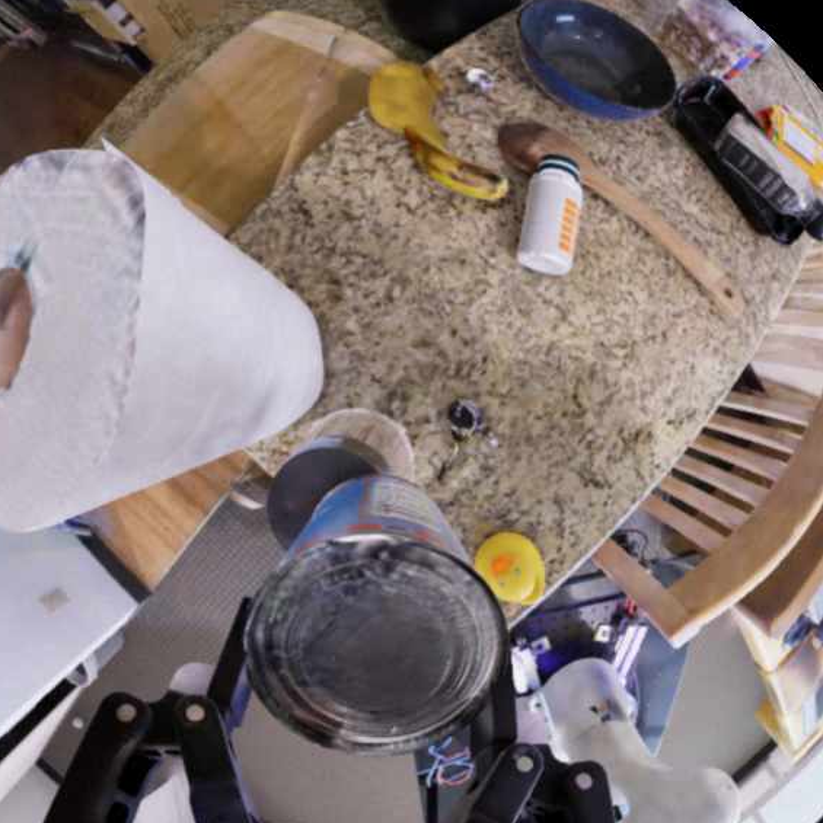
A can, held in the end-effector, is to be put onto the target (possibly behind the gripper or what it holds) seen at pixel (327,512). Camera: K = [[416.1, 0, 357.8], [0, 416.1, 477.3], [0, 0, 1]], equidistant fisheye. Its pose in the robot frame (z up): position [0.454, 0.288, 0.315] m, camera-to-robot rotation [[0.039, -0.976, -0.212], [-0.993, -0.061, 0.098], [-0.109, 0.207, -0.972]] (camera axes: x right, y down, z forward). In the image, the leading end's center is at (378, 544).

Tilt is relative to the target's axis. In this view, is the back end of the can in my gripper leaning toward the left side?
No

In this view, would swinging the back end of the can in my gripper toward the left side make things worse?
No

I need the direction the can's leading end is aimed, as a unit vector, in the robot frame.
[-0.07, 0.05, -1.00]

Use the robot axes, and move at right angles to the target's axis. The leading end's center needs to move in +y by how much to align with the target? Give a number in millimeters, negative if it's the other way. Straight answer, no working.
29.4

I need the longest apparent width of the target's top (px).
129 px

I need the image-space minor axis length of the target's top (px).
121 px

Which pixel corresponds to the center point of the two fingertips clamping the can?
(377, 617)

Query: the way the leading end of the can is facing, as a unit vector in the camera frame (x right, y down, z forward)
[0.05, -0.14, 0.99]

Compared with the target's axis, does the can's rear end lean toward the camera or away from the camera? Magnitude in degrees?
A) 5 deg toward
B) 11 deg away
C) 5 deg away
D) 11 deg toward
A

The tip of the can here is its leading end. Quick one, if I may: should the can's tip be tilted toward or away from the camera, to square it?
Toward

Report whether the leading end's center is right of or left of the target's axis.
right

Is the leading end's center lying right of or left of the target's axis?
right

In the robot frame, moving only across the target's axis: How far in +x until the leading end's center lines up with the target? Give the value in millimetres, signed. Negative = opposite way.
11.6

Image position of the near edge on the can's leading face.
(404, 478)

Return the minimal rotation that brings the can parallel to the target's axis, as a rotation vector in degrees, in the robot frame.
[-3, -4, 0]

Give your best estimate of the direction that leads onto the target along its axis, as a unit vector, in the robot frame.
[0.00, 0.00, -1.00]

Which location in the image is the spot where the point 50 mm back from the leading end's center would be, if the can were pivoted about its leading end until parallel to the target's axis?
(370, 588)

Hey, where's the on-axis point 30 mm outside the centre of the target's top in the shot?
(316, 530)

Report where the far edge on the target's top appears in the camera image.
(308, 567)

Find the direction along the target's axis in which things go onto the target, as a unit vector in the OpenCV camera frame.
[0.11, -0.21, 0.97]

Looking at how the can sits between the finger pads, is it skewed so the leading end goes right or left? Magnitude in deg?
left, 1 deg

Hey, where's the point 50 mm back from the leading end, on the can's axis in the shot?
(377, 580)

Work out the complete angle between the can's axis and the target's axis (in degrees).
5 deg
